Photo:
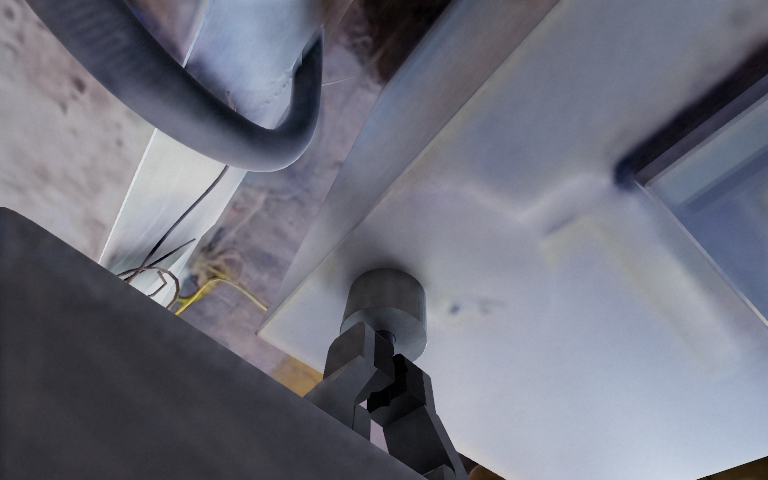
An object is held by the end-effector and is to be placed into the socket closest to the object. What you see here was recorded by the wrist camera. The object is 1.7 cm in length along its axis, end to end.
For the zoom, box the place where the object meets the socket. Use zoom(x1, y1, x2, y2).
zoom(330, 290, 430, 390)
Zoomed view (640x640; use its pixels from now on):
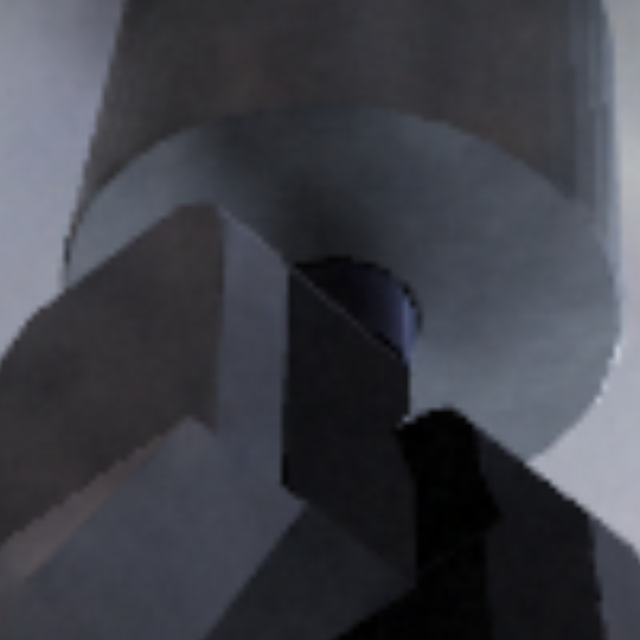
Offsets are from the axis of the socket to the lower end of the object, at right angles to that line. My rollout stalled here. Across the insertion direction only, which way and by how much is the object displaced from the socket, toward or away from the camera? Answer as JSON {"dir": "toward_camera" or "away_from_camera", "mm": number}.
{"dir": "toward_camera", "mm": 1.7}
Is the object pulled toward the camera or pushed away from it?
pulled
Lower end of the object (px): (344, 312)
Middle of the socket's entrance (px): (340, 316)
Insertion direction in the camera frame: [0.07, -0.51, 0.86]
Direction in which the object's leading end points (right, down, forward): [0.04, -0.50, 0.87]
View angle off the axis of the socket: 47 degrees
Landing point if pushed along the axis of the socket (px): (346, 296)
